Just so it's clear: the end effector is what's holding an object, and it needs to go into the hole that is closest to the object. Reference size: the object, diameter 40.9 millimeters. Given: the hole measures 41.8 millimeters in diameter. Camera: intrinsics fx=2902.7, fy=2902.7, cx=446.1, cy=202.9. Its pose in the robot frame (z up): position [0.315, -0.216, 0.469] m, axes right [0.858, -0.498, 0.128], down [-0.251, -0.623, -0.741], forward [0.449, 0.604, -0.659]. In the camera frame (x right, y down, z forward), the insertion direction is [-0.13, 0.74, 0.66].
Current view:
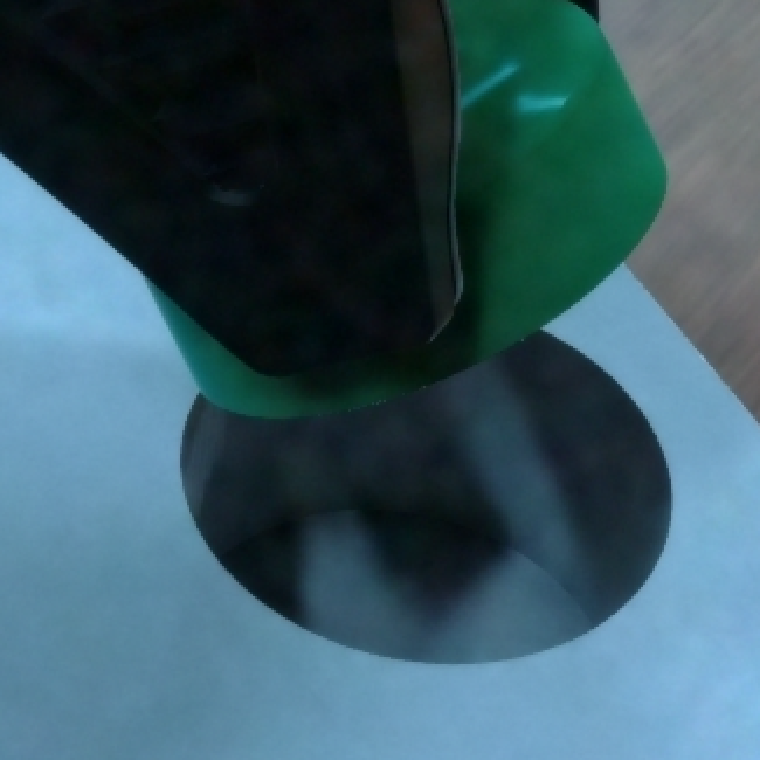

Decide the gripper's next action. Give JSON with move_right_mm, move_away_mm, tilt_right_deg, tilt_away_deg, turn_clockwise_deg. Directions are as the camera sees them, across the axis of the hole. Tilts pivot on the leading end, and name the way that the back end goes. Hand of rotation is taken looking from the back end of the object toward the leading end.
{"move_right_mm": 2.9, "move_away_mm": 0.1, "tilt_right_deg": 32, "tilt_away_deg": -14, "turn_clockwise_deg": 0}
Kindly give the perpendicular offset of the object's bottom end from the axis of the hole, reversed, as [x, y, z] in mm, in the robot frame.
[2.4, -1.6, 0.0]
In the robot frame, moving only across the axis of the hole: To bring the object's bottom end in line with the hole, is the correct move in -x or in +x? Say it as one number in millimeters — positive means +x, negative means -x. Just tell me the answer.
2.4
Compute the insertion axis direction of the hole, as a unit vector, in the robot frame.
[0.00, 0.00, -1.00]
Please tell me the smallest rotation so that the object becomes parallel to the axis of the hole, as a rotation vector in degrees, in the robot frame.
[29, 19, 0]
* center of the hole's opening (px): (428, 469)
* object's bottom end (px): (427, 266)
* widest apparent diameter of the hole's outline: 495 px
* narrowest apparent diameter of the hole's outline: 359 px
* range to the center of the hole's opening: 24.6 cm
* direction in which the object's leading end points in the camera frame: [0.40, 0.83, 0.39]
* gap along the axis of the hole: 23.0 mm
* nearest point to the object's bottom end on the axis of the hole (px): (464, 271)
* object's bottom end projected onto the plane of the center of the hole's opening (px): (394, 464)
